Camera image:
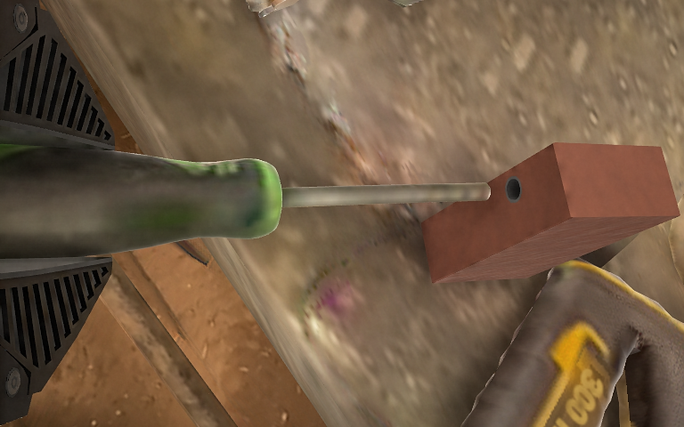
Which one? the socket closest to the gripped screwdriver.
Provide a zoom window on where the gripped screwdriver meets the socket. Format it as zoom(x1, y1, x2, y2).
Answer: zoom(420, 110, 550, 240)
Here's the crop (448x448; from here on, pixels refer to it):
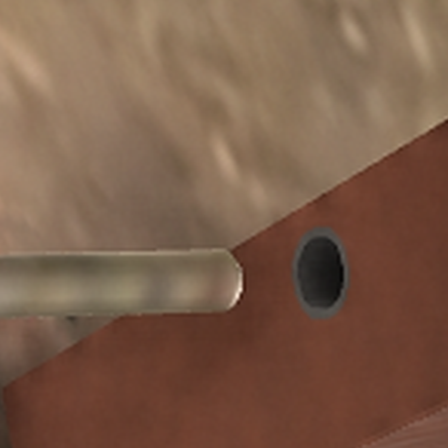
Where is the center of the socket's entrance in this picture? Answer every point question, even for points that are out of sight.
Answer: (320, 273)
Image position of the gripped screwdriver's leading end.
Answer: (230, 280)
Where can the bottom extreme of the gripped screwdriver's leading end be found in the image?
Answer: (229, 311)
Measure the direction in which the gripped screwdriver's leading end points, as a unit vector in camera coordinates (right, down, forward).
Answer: [0.92, -0.01, 0.39]
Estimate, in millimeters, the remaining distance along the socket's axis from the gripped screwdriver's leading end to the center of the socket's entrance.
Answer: 5.3 mm
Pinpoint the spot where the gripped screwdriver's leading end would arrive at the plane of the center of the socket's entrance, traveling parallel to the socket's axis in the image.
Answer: (277, 280)
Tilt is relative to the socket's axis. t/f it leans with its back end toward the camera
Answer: false
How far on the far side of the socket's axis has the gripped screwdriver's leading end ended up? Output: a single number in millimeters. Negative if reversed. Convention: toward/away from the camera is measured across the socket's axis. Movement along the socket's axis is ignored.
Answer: 6.1
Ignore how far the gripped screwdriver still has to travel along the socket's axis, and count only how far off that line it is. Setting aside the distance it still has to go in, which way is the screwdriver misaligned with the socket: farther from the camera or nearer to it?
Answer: Farther
